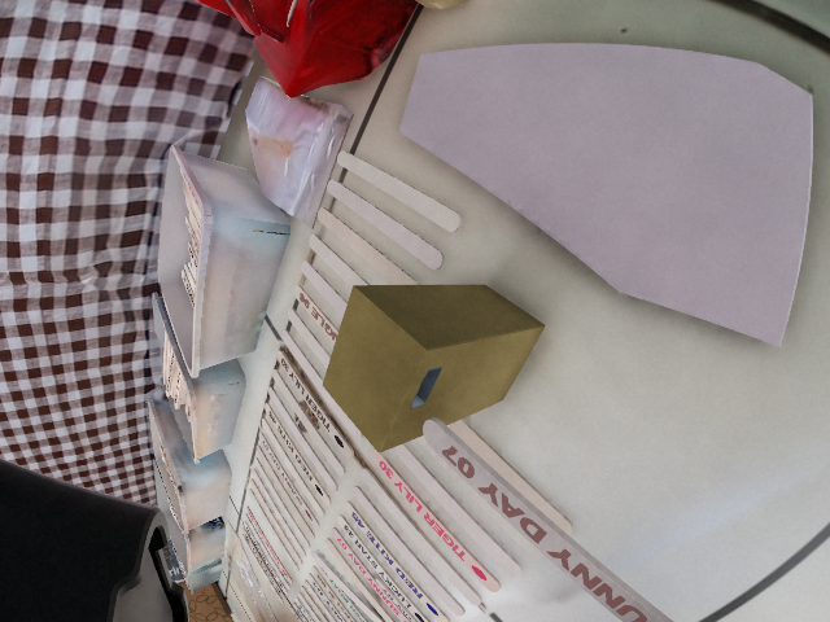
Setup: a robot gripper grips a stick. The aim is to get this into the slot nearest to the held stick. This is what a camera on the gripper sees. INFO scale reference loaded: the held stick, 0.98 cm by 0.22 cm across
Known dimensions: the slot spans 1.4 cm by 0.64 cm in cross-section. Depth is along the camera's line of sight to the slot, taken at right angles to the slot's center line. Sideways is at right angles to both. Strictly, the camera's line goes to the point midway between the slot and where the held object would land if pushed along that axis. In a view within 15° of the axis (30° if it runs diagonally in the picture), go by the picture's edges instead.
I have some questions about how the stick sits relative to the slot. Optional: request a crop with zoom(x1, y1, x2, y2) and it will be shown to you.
zoom(340, 320, 560, 540)
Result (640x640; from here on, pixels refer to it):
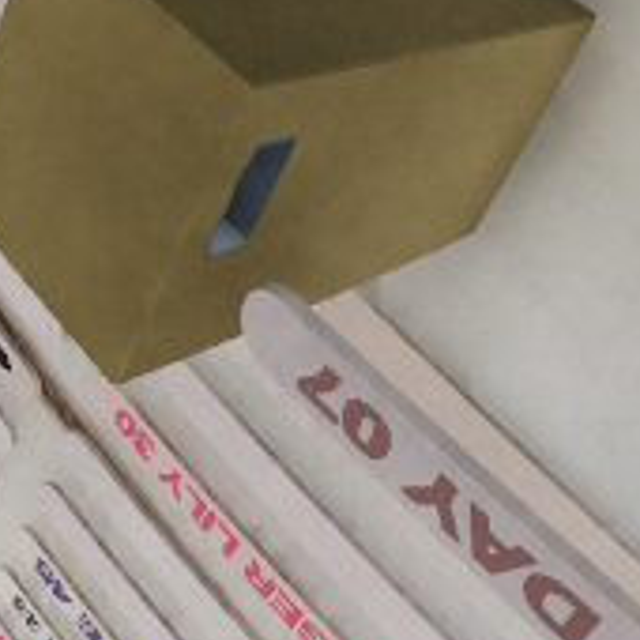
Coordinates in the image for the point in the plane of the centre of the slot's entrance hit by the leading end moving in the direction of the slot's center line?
(202,255)
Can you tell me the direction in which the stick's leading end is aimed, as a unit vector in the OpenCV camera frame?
[-0.62, -0.48, 0.62]
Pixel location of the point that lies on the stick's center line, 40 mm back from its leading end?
(551,587)
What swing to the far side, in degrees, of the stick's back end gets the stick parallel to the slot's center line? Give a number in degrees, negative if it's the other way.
4
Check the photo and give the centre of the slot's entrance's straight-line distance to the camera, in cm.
11.3 cm
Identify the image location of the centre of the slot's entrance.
(250,198)
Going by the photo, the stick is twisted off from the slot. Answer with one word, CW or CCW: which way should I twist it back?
CW
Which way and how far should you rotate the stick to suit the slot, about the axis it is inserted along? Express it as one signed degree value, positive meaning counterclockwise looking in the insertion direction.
-12°
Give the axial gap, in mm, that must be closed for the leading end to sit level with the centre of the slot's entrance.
7.2 mm
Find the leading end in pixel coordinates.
(249,301)
